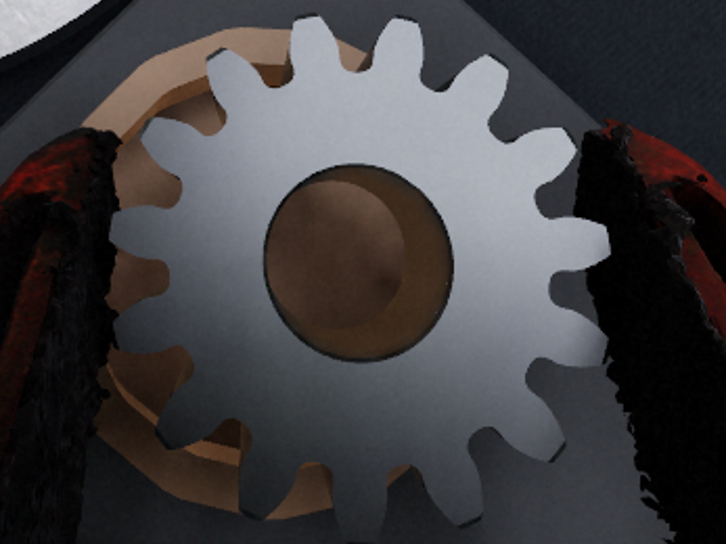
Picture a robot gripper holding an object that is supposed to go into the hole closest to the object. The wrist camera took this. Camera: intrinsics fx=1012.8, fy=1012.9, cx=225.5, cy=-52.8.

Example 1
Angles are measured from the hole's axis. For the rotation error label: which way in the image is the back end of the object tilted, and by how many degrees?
Left, 8°

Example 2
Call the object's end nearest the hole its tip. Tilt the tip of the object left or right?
Left

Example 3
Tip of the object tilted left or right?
Right

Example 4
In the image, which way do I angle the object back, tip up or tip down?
Tip down

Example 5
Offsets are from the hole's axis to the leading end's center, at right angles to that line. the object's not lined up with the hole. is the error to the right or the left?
to the right

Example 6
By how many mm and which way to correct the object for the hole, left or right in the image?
3.5 mm left

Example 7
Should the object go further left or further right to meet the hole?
left
